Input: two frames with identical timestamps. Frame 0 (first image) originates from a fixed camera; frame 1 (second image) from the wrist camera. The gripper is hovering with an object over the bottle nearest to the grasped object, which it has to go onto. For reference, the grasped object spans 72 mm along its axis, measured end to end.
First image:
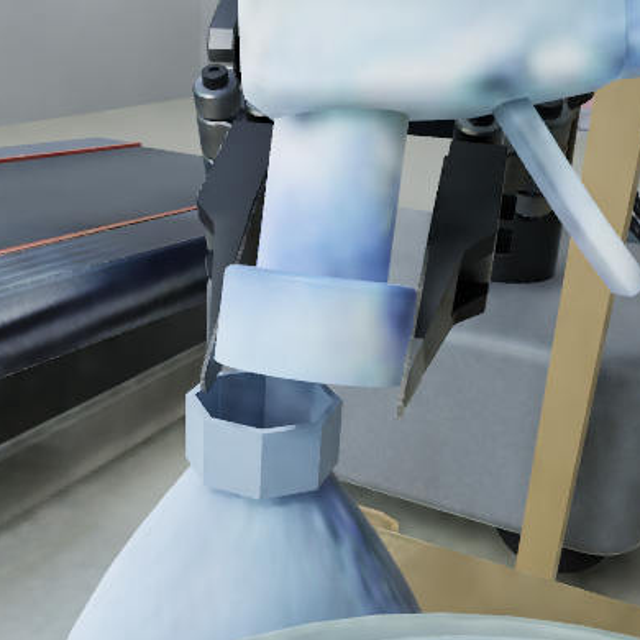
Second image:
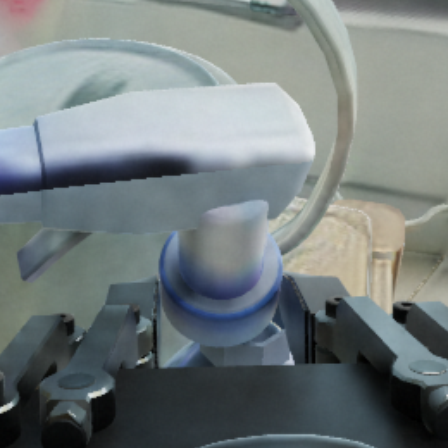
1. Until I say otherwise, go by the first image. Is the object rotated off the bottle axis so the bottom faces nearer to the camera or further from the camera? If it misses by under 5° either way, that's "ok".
Nearer

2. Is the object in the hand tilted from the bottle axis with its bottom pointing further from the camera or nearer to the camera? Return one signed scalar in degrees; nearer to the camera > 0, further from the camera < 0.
+17

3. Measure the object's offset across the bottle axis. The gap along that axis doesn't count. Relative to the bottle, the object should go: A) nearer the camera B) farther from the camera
B

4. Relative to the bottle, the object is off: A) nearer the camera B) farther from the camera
A

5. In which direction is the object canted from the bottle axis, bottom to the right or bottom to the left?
Left
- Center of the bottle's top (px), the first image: (264, 397)
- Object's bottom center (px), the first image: (310, 369)
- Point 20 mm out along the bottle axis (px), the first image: (268, 288)
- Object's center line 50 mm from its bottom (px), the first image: (347, 69)
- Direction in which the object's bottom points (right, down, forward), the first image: [-0.12, 0.99, 0.07]
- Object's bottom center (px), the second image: (219, 291)
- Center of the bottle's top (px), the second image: (247, 311)
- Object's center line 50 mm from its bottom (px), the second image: (225, 184)
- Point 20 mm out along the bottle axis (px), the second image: (250, 256)
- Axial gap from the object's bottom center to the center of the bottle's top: 6.7 mm
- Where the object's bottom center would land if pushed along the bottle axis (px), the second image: (218, 309)
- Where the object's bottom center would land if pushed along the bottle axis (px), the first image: (308, 405)
